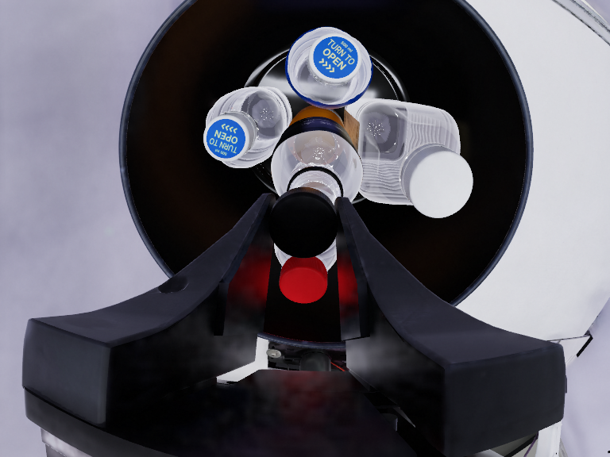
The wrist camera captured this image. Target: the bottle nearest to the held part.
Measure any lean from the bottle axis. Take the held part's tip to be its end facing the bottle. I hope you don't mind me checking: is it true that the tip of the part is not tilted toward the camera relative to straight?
Yes
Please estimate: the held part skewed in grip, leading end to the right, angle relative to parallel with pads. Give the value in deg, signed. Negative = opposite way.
0
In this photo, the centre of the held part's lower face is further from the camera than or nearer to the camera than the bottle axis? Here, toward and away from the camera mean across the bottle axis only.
Further
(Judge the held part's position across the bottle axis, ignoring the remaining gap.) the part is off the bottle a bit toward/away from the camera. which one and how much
away, 2 mm
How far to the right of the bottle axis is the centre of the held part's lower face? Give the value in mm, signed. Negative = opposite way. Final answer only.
-4
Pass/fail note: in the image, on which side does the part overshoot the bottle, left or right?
Left
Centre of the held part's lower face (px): [304, 219]
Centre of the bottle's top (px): [314, 202]
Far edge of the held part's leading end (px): [300, 249]
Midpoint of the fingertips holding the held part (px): [304, 192]
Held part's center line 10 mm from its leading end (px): [303, 226]
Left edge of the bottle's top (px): [289, 199]
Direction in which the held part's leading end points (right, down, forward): [0.04, -0.33, 0.94]
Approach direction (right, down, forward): [0.06, -0.46, 0.89]
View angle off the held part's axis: 18°
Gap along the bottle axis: 15 mm
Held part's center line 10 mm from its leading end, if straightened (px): [302, 229]
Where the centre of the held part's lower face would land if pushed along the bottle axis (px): [305, 206]
